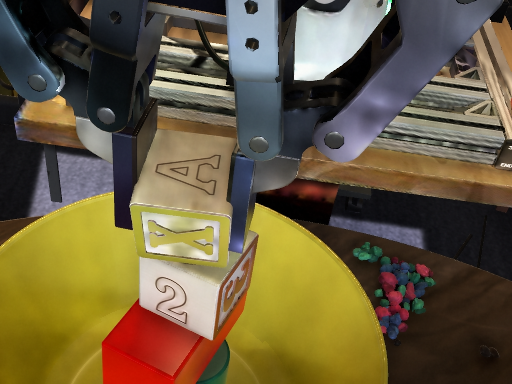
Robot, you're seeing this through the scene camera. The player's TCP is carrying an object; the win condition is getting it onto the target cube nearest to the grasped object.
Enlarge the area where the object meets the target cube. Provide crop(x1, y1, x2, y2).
crop(80, 50, 330, 300)
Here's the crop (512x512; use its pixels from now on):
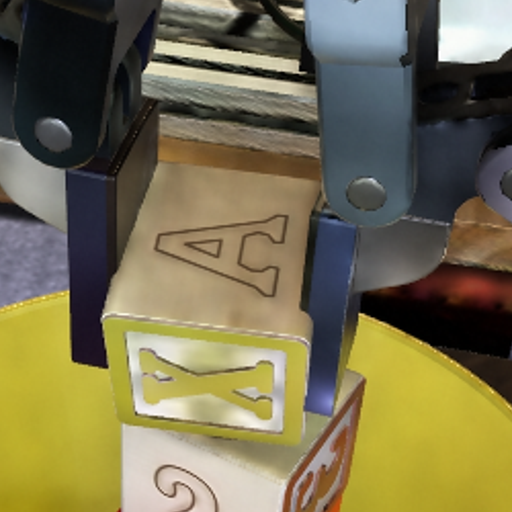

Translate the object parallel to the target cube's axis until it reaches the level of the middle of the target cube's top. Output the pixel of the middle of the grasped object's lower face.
[222, 383]

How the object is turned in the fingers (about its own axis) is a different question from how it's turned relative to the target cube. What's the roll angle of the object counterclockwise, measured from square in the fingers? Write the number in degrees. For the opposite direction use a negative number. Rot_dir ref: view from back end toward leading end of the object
+6.1

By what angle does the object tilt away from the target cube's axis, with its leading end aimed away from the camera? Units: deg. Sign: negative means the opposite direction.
+11.3

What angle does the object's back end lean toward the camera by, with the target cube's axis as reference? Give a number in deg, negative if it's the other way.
+11.3

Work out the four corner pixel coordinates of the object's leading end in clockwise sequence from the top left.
[152, 274], [323, 295], [301, 448], [116, 426]

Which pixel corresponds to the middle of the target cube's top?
[248, 390]

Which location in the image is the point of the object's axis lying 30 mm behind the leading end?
[222, 242]

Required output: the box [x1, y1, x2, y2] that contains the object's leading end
[116, 274, 323, 448]

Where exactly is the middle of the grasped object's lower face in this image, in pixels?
[224, 358]

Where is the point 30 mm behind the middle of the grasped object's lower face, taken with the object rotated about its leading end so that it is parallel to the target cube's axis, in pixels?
[234, 214]

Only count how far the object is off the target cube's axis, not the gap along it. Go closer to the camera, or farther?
Closer.

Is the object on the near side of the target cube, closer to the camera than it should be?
No

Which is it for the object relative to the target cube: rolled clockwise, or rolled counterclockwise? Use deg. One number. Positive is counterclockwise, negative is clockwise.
+21.6

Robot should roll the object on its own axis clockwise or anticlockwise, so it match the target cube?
clockwise

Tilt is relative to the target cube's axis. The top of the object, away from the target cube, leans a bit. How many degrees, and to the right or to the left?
2.6° to the left

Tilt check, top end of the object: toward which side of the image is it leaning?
Left

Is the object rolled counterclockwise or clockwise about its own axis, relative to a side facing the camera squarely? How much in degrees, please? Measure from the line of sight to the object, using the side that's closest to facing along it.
Clockwise, 9.6 degrees

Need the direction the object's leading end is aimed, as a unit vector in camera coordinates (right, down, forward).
[-0.07, 0.60, 0.80]

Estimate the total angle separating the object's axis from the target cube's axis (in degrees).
11.6 degrees
